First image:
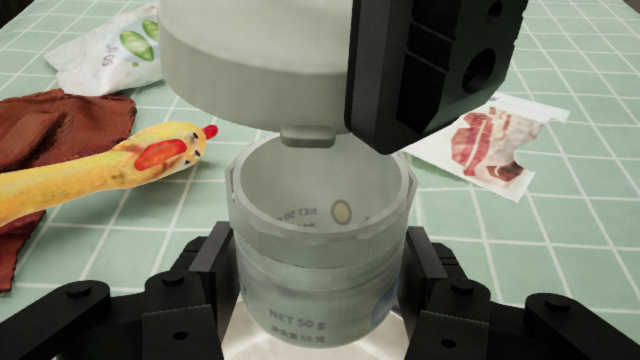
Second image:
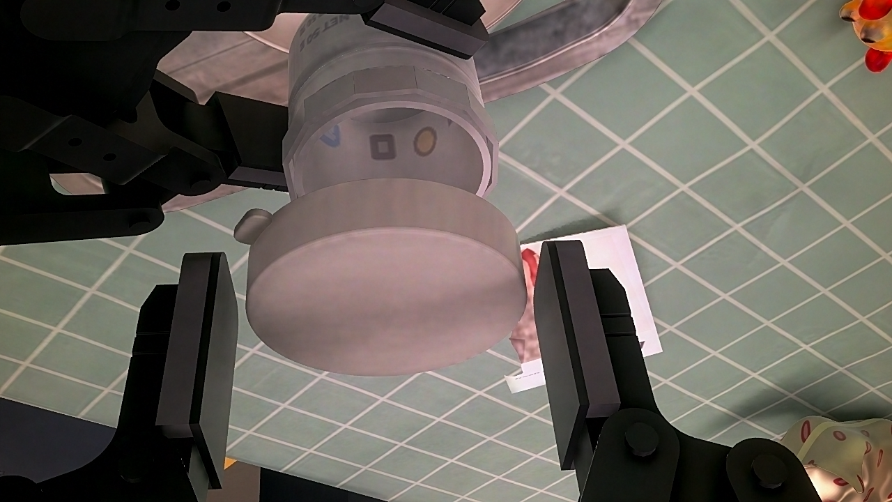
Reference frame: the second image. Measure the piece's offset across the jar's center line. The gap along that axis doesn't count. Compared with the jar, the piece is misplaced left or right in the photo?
Left
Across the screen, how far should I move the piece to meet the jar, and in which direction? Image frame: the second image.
5 mm to the right
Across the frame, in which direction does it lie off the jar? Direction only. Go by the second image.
left
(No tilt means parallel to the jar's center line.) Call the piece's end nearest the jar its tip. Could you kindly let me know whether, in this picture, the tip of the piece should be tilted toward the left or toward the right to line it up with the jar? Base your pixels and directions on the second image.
The tip should be tilted toward the left.
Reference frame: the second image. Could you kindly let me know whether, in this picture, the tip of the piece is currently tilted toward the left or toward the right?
The tip is tilted toward the right.
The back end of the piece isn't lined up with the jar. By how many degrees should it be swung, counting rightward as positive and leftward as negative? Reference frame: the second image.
+2°
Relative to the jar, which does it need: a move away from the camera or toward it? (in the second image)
away
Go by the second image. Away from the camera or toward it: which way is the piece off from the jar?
toward
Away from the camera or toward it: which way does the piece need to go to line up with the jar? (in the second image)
away
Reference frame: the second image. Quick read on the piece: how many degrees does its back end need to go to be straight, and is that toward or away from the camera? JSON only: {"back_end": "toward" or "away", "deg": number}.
{"back_end": "toward", "deg": 6}
